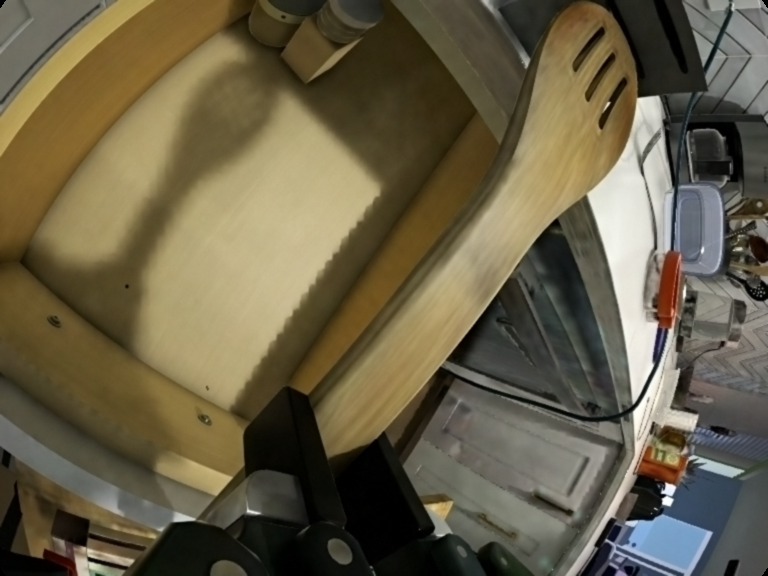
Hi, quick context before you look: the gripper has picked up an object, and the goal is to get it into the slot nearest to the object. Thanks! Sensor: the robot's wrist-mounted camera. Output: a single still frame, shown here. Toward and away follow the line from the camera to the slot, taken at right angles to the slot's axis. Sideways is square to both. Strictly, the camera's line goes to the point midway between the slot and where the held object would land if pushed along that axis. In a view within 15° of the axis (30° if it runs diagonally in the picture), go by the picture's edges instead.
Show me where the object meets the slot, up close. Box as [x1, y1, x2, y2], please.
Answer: [358, 0, 768, 410]
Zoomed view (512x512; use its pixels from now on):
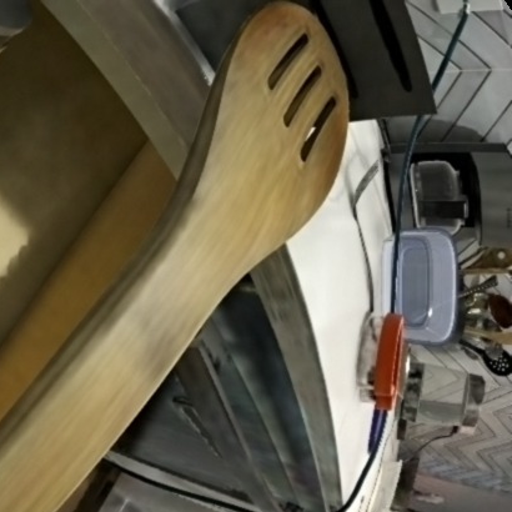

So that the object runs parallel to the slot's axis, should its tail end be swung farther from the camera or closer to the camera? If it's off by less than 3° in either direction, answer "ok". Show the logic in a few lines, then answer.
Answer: Leading end at (333, 49)
50 mm back along its center line: (294, 110)
If it were straight, that would be at (329, 103)
The difference has a component of 18.0 px farther from the camera
At about 2.95 px/mm, that's 18.0 / 2.95 = 6.1 mm
Its tail end leans asin(6.1 / 50) = 7° that way, so its leading end points closer to the camera
So: closer

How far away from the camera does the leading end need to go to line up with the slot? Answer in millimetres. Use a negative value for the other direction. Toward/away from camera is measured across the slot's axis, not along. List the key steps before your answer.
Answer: Leading end at (333, 49), slot at (332, 44)
Gap along the axis ≈ 1.5 mm
Pushed straight in, it lands at (333, 48)
Its miss has a component of 3.3 px farther from the camera
Scale that way ≈ 2.36 px/mm
Offset = 3.3 / 2.36 = 1.4 mm
So: -1.4

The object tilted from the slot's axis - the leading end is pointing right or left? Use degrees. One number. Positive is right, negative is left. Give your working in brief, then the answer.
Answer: Leading end at (333, 49)
50 mm back along its center line: (294, 110)
If it were straight, that would be at (329, 103)
The difference has a component of 34.3 px left
At about 3.41 px/mm, that's 34.3 / 3.41 = 10.1 mm
Its tail end leans asin(10.1 / 50) = 12° that way, so its leading end points right
So: 12

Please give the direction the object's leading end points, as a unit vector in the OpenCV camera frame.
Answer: [0.63, -0.77, 0.03]
